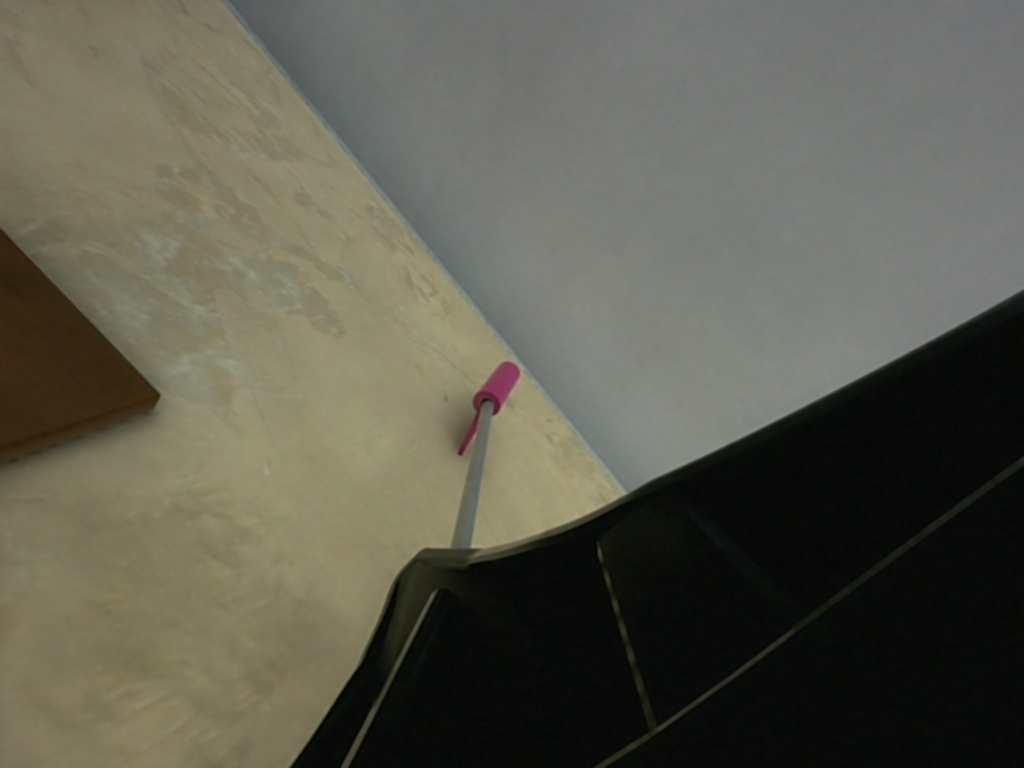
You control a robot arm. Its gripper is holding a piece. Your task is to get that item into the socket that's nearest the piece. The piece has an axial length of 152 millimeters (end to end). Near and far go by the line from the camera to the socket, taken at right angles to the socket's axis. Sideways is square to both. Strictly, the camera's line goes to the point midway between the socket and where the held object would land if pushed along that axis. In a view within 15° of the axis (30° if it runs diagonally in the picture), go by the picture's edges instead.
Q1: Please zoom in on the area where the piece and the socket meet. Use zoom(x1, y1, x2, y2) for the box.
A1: zoom(420, 330, 520, 430)
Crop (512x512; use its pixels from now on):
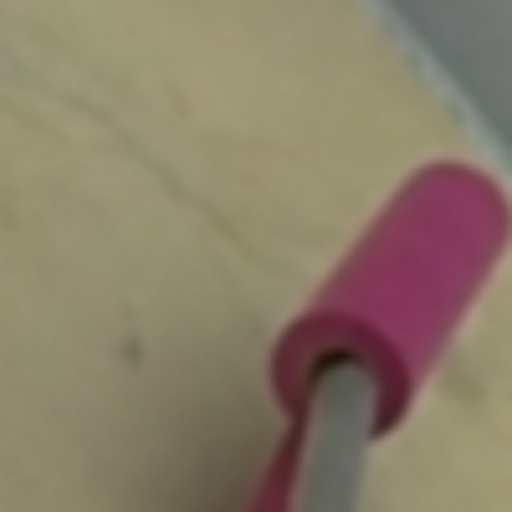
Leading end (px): (351, 368)
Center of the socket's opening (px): (339, 380)
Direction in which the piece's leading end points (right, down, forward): [0.02, -0.38, 0.93]
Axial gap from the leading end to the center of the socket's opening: 2.4 mm
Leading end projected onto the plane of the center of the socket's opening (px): (357, 359)
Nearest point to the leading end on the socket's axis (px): (332, 389)
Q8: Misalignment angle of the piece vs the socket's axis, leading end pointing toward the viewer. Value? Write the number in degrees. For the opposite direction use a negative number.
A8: -8.1
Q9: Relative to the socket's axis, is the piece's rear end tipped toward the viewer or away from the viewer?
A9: Toward
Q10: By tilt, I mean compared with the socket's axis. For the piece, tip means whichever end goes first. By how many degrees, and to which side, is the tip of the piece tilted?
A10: 10.0° to the left
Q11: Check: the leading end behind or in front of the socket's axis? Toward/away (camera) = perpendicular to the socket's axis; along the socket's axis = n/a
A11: In front
